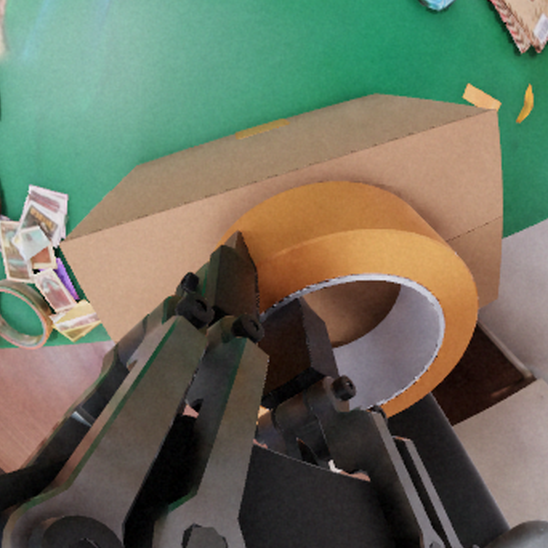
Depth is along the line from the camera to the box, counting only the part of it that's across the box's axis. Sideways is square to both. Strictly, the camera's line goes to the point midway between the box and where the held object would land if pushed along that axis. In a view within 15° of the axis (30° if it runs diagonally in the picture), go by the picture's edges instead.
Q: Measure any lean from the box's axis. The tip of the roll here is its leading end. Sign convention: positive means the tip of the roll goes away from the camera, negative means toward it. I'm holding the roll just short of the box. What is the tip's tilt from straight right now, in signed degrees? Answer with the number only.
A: -2
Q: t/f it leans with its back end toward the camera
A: false
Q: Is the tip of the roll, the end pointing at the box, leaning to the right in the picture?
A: Yes
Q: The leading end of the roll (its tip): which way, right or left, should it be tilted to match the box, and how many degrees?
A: Left, 5°
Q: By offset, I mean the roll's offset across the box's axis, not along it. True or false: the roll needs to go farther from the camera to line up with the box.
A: True
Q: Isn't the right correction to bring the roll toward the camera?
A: No
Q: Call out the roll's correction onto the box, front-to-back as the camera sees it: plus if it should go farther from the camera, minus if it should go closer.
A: +2.3 mm
